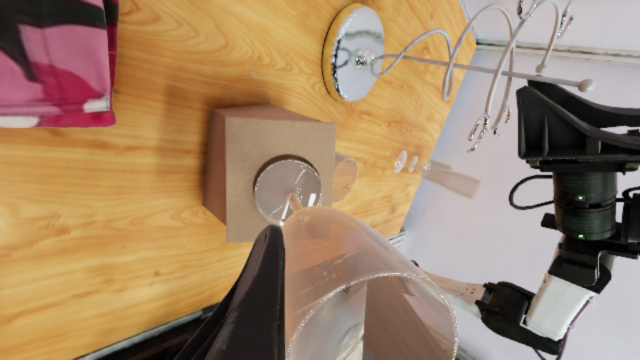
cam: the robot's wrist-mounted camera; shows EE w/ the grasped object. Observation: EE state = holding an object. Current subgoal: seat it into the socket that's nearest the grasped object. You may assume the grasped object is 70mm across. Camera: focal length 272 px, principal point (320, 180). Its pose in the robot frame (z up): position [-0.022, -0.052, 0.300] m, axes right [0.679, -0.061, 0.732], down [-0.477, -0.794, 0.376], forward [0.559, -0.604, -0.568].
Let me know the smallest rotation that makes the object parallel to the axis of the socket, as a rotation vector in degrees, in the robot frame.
[1, 0, 1]
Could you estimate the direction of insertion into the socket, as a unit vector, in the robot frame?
[0.47, -0.42, -0.77]
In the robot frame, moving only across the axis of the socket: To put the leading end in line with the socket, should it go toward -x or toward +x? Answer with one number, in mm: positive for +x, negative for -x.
0.6
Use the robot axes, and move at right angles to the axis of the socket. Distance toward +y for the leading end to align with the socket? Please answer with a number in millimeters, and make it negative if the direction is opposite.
4.1
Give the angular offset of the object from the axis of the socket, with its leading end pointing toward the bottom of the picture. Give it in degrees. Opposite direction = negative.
1
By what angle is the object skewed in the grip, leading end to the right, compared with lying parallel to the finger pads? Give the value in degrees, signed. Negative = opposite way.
1
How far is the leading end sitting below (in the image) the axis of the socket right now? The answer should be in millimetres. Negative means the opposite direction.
4.3
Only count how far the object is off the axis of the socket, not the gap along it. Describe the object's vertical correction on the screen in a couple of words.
Move it up
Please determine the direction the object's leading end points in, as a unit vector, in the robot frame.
[0.47, -0.43, -0.77]
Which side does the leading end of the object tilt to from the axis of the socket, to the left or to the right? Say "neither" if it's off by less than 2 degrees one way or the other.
neither
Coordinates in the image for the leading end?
(289, 193)
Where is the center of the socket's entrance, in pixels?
(287, 188)
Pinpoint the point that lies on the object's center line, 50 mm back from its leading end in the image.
(296, 206)
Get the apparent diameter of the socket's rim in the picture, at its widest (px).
69 px
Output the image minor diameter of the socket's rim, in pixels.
66 px
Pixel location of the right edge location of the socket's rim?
(321, 186)
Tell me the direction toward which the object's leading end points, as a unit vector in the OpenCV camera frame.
[-0.22, -0.17, 0.96]
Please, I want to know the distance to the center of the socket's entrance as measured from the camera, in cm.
28.3 cm
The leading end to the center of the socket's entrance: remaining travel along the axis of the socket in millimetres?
Hard to tell when looking along the axis: probably 0 to 8 mm. A look from the side would settle it.
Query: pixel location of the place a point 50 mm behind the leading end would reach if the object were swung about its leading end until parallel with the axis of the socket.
(296, 207)
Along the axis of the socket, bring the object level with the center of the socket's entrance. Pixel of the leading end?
(289, 192)
